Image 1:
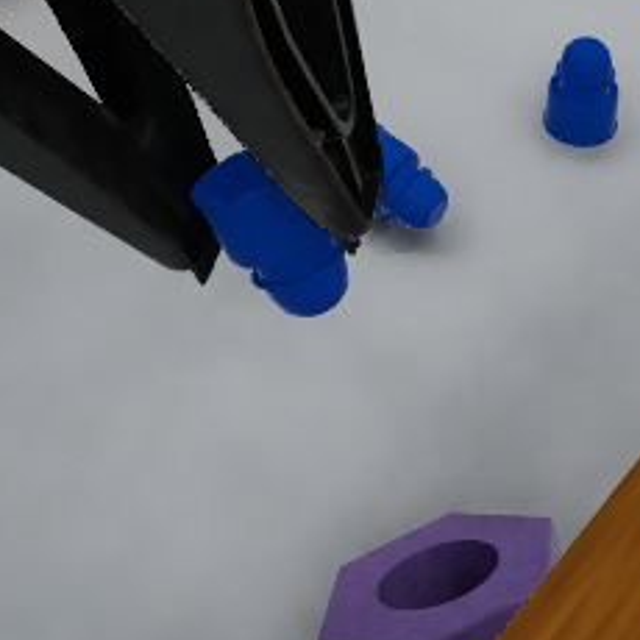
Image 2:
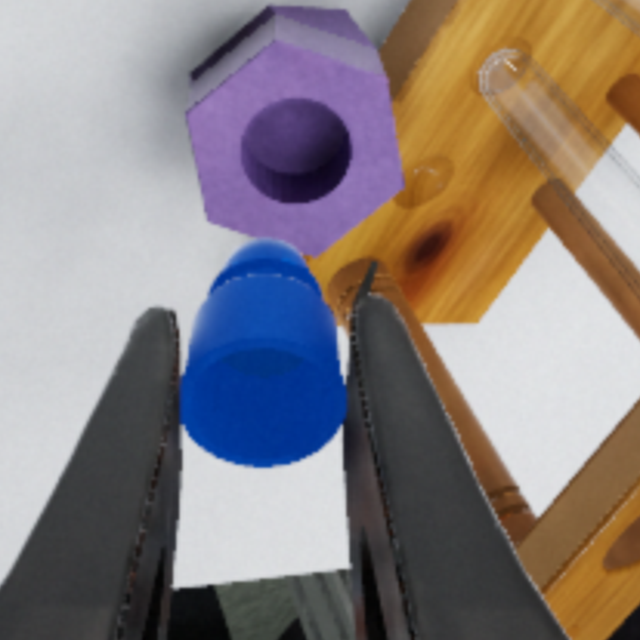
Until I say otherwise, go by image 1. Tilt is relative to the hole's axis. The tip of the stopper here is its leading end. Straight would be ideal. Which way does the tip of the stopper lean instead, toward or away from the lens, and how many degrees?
Away from the lens, 11°

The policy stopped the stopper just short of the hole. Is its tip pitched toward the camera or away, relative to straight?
Its tip is pitched away from the camera.

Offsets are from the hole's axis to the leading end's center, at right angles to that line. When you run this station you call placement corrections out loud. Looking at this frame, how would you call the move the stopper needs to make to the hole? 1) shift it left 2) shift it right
2

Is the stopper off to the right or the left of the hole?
It's off to the left.

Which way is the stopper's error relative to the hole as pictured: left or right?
Left

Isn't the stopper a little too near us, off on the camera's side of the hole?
No

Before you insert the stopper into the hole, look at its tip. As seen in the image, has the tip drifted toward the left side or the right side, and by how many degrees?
The right side, 6 degrees

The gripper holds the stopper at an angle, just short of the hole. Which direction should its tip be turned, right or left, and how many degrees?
Left, 6 degrees

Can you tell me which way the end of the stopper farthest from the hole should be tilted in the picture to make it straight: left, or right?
Right
